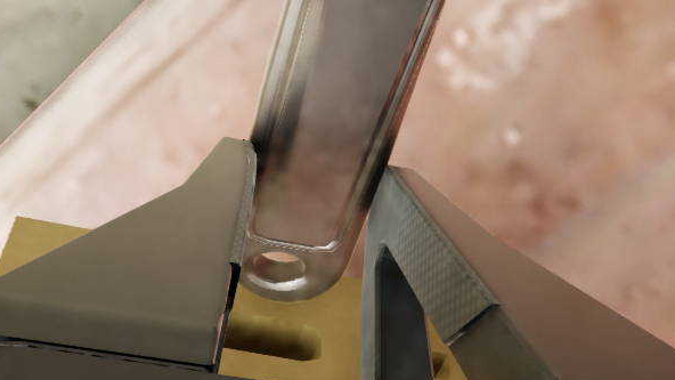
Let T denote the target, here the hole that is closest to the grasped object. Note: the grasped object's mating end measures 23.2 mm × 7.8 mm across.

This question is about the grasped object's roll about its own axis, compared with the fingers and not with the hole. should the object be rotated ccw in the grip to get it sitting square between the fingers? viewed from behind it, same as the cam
yes
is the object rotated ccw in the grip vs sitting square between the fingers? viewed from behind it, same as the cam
no
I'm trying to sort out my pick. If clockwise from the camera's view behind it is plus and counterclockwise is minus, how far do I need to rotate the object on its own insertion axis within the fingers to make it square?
-2°
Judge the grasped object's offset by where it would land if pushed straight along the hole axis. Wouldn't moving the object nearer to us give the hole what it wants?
Yes
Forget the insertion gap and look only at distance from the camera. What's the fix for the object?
Move it toward the camera.
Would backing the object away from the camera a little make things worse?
Yes
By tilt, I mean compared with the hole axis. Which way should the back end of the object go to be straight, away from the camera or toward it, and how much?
Away from the camera, 9 degrees.
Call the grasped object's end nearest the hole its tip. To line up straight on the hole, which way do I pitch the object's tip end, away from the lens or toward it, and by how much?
Toward the lens, 9°
